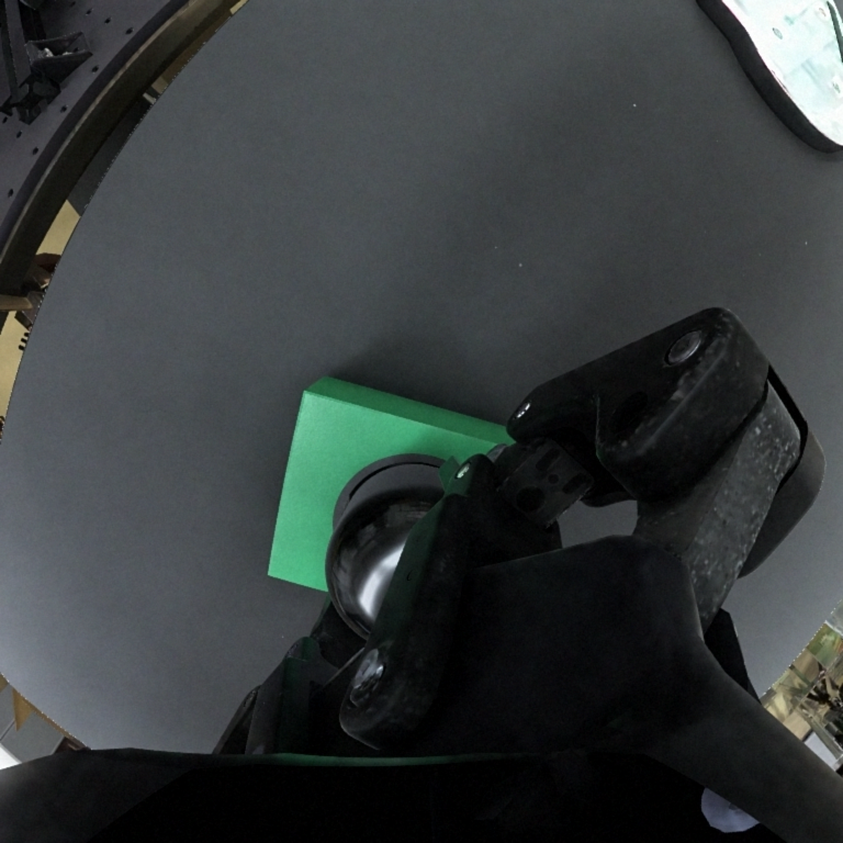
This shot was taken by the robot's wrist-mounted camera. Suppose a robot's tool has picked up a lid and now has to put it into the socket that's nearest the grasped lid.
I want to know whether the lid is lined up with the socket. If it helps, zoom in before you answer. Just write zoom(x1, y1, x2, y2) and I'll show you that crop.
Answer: zoom(240, 390, 520, 670)
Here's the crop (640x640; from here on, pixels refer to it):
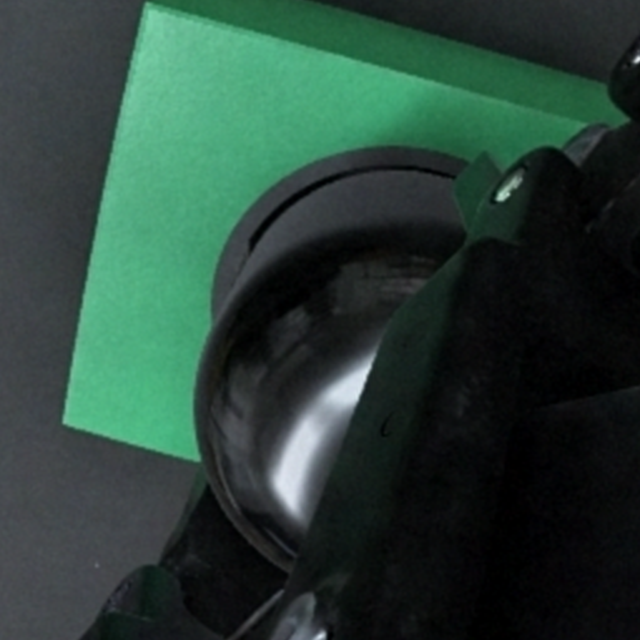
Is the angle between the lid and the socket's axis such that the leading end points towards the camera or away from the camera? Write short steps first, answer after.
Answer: If it were straight, the lid would be seen about 28° from end-on
It's seen about 18° from end-on
Its back end leans 28 - 18 = 10° towards the camera, so its leading end points away from the camera
=> Away
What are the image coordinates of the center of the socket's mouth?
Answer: [390, 317]
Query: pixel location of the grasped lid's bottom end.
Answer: [396, 331]
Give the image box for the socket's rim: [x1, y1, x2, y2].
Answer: [229, 164, 549, 448]
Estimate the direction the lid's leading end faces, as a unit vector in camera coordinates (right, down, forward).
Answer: [-0.02, -0.05, 1.00]
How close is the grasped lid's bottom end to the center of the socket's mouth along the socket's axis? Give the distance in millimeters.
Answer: 5.4 mm
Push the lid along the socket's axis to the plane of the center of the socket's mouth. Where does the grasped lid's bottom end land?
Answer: [395, 316]
